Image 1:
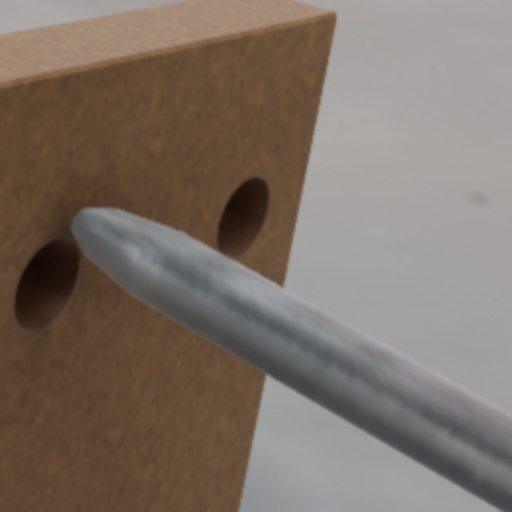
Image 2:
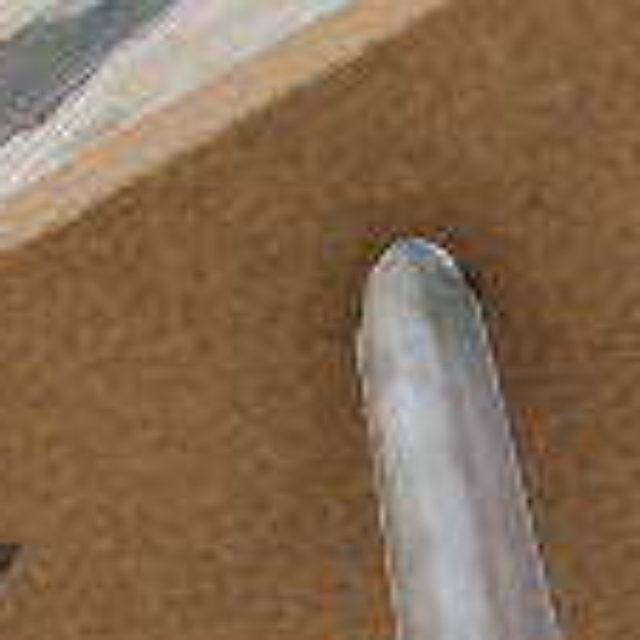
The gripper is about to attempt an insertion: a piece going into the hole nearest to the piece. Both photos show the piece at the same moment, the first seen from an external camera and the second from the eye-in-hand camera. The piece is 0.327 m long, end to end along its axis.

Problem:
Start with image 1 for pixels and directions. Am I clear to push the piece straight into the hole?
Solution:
No. Swing the piece's rear end 10° toward the top of the picture, pivoting on its leading end. Move the piece 10.4 mm toward the bottom of the picture. Then slide it straight in.
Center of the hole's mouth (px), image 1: [47, 284]
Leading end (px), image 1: [82, 220]
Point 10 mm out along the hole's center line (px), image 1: [106, 304]
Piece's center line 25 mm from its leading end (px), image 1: [219, 298]
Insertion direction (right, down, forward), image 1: [-0.86, -0.29, 0.42]
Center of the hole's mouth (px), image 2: [421, 326]
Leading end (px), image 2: [405, 255]
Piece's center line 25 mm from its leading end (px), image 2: [432, 394]
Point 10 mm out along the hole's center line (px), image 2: [430, 366]
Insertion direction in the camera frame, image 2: [-0.18, -0.56, 0.81]
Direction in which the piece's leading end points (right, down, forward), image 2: [-0.19, -0.69, 0.69]
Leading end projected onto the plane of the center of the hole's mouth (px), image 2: [403, 248]
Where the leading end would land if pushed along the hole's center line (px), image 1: [69, 216]
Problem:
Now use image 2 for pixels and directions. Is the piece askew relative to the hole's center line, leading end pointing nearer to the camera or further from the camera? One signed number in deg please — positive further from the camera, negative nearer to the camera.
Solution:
-10
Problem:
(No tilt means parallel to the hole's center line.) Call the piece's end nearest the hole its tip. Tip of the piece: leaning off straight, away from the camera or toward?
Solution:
Toward
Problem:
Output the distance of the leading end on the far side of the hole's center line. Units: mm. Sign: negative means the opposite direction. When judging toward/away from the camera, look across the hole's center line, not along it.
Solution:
-10.4
